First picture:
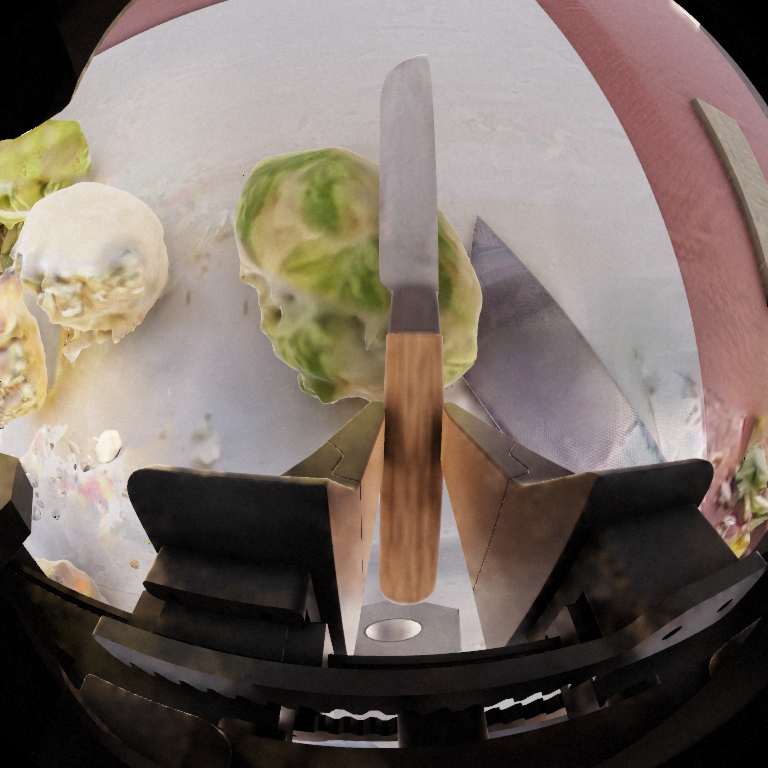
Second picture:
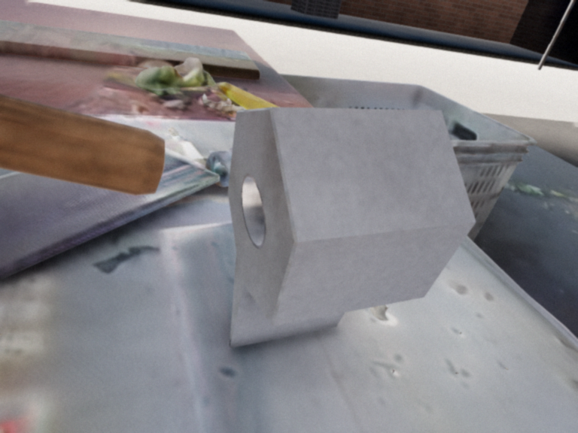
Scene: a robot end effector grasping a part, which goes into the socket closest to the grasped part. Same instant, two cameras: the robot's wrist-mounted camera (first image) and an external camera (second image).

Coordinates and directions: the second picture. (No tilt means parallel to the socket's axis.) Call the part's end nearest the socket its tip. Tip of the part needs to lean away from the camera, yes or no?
No
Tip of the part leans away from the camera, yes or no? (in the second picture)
Yes
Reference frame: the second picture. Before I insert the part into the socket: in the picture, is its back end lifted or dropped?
Lifted
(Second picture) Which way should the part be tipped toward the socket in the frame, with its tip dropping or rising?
rising
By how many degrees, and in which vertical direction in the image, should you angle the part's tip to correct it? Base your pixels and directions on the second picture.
15° up
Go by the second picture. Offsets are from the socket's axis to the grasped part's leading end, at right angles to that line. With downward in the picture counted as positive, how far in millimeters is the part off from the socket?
-13 mm
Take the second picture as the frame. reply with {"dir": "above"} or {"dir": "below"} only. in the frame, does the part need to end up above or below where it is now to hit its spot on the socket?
{"dir": "below"}
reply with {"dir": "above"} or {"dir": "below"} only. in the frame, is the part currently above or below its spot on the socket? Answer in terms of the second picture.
{"dir": "above"}
